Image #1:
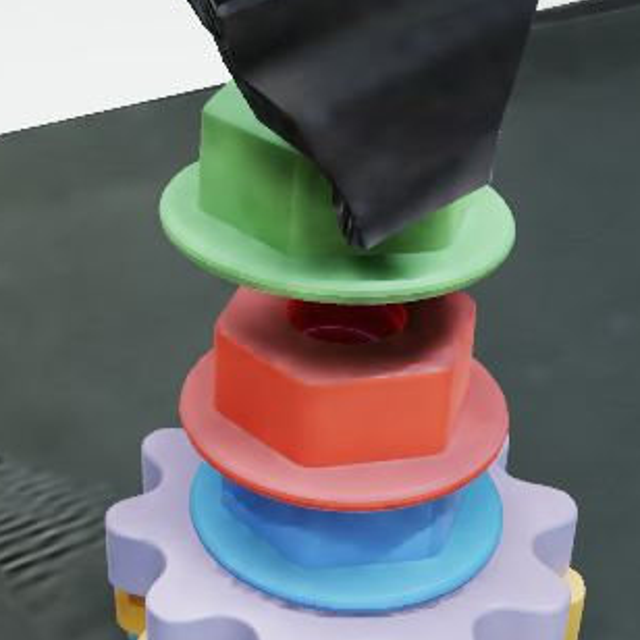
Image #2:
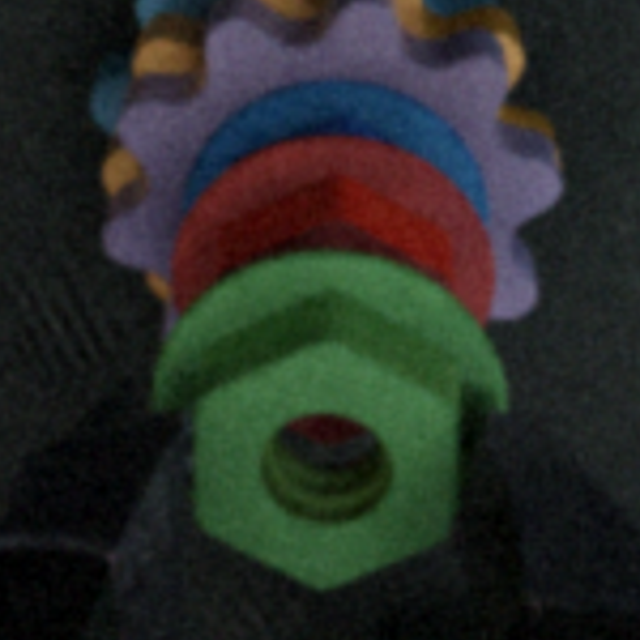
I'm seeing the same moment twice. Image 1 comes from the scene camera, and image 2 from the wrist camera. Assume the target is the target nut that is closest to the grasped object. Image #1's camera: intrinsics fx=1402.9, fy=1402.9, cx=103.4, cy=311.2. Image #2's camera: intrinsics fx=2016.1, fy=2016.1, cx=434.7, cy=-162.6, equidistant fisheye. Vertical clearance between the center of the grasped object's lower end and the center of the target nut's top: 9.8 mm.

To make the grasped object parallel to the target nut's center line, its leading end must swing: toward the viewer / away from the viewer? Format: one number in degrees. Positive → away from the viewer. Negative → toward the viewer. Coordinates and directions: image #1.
2

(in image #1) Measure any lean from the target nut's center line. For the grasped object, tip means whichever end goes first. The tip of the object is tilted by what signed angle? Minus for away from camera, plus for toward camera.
+2°

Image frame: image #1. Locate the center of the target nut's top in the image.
[346, 310]

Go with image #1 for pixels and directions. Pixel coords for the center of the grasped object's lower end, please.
[333, 225]

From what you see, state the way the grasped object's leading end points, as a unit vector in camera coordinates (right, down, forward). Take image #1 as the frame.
[0.00, 0.87, 0.49]

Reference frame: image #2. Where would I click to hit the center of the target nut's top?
[333, 338]

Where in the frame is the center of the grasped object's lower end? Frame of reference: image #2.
[329, 402]

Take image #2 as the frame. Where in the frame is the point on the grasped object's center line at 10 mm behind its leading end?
[326, 455]

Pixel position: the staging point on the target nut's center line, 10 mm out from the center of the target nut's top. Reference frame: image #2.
[333, 388]

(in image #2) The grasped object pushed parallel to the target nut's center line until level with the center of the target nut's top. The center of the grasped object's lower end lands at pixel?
[329, 353]

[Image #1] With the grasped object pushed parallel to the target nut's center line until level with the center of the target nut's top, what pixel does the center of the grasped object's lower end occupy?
[328, 309]

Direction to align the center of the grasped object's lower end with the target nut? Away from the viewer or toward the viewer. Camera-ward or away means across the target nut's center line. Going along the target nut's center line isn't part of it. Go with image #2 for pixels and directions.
Toward

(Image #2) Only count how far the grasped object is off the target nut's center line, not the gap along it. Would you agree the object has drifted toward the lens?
No

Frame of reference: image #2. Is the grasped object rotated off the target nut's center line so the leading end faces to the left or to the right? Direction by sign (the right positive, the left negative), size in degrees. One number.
2

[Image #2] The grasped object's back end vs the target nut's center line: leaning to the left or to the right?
Left
